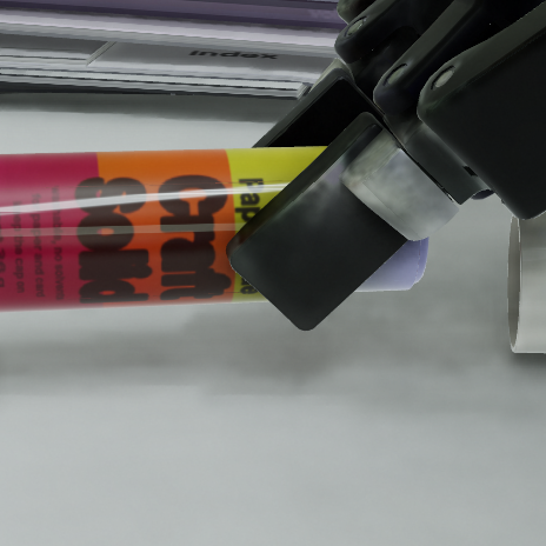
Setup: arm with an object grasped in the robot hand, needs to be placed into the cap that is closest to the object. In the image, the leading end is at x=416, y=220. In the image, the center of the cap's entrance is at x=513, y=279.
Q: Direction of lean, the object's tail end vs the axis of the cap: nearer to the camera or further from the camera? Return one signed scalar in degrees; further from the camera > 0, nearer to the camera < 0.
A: -11
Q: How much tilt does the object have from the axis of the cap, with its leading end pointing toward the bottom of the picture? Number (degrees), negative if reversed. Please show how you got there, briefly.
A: Leading end at x=416, y=220
50 mm back along its center line: x=156, y=228
If it were straight, that would be at x=157, y=217
The difference has a component of 11.4 px toward the bottom of the picture
At about 5.26 px/mm, that's 11.4 / 5.26 = 2.2 mm
Its tail end leans asin(2.2 / 50) = 3° that way, so its leading end points toward the top of the picture
=> -3
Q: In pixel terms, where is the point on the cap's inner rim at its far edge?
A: x=507, y=278
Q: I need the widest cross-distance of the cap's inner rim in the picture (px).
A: 136
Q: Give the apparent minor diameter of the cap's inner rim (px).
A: 13
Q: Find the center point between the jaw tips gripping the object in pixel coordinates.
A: x=251, y=262
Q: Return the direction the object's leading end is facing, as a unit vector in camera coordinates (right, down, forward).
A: [0.98, -0.05, 0.19]
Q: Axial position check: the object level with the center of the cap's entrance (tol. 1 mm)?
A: no
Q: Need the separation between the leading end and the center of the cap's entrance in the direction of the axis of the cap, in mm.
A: 19.8
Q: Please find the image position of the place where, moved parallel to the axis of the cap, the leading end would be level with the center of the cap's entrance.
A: x=518, y=220
